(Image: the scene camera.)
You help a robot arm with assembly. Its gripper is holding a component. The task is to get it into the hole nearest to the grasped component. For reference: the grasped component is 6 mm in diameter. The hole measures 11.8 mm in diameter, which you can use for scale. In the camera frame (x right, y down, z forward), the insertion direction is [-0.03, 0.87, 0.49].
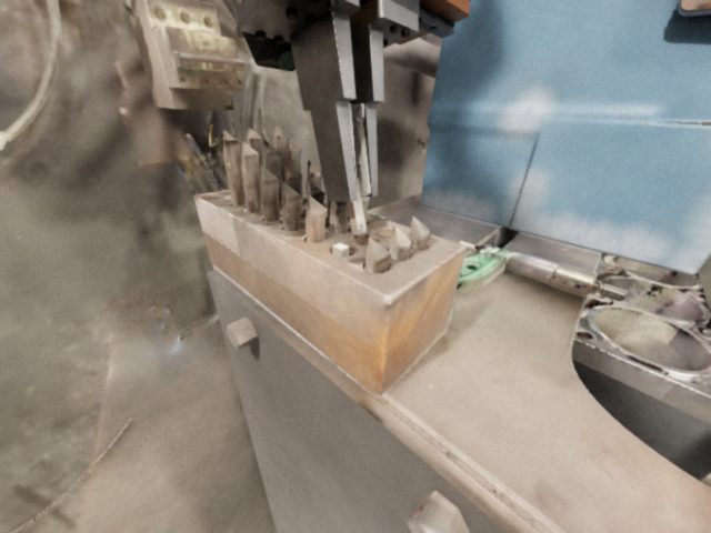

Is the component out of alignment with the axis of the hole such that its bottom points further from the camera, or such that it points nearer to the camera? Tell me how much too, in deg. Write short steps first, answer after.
If it were straight, the component would be seen about 68° from end-on
It's seen about 80° from end-on
Its back end leans 80 - 68 = 12° further from the camera, so its bottom points nearer to the camera
Answer: 12 degrees nearer
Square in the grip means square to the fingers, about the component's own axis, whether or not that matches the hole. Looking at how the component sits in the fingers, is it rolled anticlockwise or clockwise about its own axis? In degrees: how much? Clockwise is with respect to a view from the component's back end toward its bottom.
Hard to tell from this view: somewhere between 24 degrees clockwise and 20 degrees anticlockwise. A closer look or another angle would help.
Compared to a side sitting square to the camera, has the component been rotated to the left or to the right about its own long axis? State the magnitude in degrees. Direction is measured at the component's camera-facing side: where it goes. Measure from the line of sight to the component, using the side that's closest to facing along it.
Can't tell exactly from this view: probably between 25 degrees right and 68 degrees right. I'd look again from closer, or from another side.
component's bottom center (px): (360, 233)
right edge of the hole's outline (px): (378, 240)
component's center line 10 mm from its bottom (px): (357, 213)
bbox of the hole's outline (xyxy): [354, 235, 377, 245]
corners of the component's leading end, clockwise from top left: (352, 234), (362, 232), (368, 232), (358, 235)
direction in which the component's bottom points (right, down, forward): [0.18, 0.94, 0.28]
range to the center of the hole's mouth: 14.4 cm
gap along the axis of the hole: 3.6 mm
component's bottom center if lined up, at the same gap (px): (366, 233)
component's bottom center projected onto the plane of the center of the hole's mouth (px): (360, 240)
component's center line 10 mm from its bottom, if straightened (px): (361, 214)
